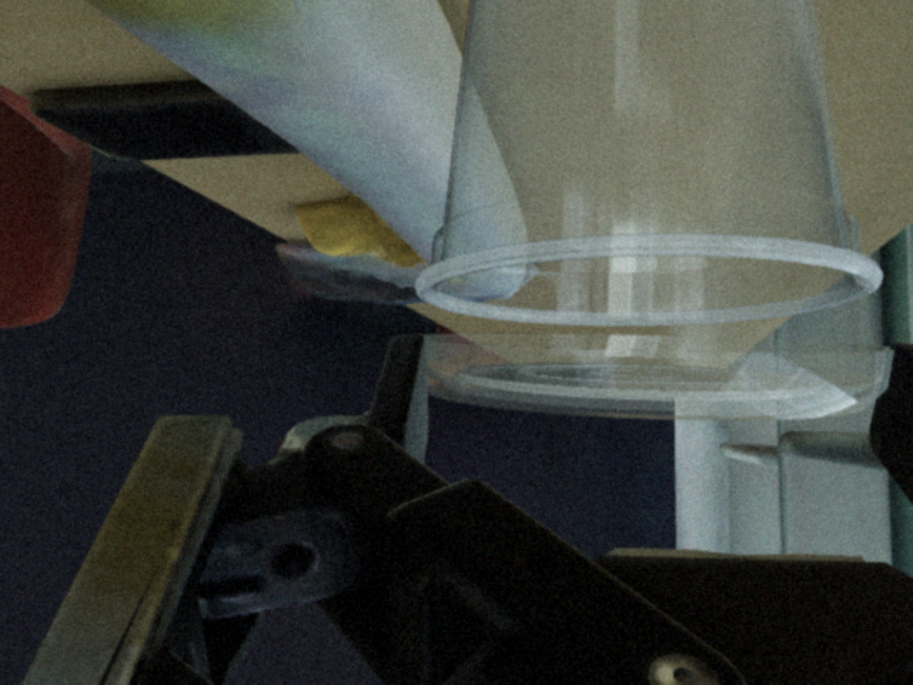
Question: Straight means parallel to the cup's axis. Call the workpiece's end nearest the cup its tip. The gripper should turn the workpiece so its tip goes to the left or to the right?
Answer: So the tip goes to the left.
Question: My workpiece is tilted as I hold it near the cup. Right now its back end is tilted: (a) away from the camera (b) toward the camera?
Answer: a
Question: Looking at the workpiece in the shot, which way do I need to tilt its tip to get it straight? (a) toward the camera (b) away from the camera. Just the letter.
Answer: b
